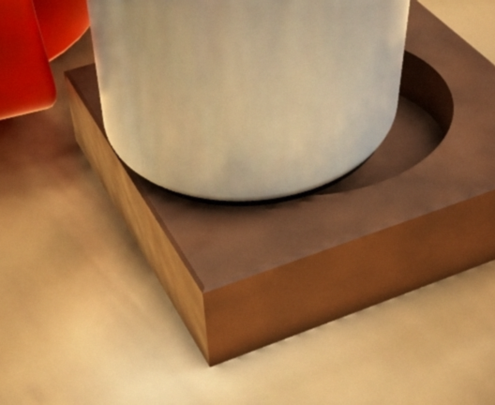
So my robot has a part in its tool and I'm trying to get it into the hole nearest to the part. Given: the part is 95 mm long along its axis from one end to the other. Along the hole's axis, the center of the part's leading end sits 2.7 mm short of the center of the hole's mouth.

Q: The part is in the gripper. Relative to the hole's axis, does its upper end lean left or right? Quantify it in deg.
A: right, 1°
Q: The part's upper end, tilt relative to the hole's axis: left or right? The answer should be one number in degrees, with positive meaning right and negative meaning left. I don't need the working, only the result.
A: 1
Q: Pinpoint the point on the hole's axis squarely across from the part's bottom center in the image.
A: (308, 98)
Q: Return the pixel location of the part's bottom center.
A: (250, 114)
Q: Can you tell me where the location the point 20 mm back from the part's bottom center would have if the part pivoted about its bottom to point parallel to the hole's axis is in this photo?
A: (246, 42)
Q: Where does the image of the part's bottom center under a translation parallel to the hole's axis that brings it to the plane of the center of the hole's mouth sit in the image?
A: (251, 123)
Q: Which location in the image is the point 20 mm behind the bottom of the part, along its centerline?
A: (248, 45)
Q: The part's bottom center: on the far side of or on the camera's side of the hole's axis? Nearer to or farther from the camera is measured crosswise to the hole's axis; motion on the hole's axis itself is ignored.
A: camera's side
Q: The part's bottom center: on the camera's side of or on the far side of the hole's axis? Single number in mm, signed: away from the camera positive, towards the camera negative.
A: -5.8
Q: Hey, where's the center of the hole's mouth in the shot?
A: (308, 107)
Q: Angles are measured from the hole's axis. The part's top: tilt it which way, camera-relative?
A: Away from the camera.
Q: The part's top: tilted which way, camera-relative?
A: Toward the camera.
